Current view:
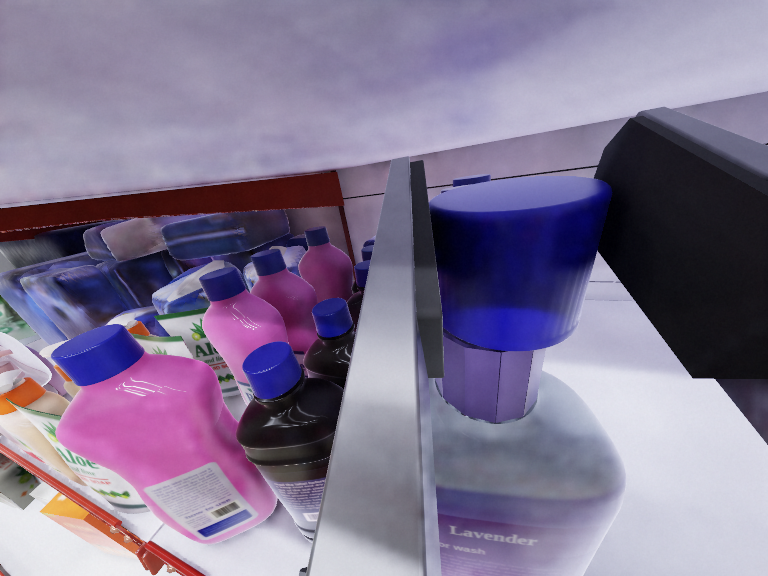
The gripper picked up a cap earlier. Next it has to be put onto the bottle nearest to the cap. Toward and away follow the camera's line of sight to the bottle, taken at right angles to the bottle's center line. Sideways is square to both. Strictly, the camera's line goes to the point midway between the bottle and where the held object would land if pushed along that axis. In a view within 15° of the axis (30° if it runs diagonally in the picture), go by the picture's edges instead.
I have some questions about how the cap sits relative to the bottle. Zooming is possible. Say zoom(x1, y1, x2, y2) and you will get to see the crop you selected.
zoom(360, 140, 630, 410)
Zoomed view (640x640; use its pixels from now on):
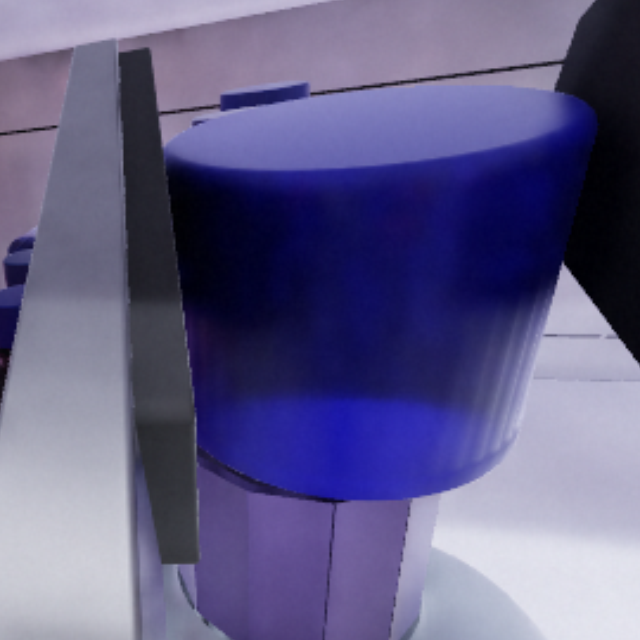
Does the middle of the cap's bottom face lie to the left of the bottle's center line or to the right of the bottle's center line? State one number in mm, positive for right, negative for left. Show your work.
Lower end at x=326, y=390, bottle at x=295, y=416
Gap along the axis ≈ 3.2 mm
Pushed straight on, it lands at x=325, y=411
Its miss has a component of 29.2 px right
Scale that way ≈ 8.36 px/mm
Offset = 29.2 / 8.36 = 3.5 mm
Answer: 3.5
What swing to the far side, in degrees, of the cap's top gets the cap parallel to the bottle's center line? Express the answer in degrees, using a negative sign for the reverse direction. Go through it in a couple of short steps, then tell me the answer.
If it were straight, the cap would be seen about 59° from end-on
It's seen about 56° from end-on
Its top leans 59 - 56 = 3° to the near side, so its lower end points to the far side
Answer: 3
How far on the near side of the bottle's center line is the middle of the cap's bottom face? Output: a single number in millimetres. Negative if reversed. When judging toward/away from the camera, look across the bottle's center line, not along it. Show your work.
Lower end at x=326, y=390, bottle at x=295, y=416
Gap along the axis ≈ 3.2 mm
Pushed straight on, it lands at x=325, y=411
Its miss has a component of 7.4 px to the far side
Scale that way ≈ 4.14 px/mm
Offset = 7.4 / 4.14 = 1.8 mm
Answer: -1.8
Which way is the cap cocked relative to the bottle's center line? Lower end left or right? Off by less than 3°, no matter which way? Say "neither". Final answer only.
neither
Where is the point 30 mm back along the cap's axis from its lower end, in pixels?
x=344, y=151
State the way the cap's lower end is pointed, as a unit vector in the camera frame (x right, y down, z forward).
[0.17, 0.86, 0.48]
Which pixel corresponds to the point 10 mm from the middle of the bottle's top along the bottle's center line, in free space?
x=298, y=348
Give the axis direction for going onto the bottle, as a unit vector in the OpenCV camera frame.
[0.15, 0.89, 0.43]
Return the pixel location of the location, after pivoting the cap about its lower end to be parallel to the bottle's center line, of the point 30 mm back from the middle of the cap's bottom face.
x=343, y=147
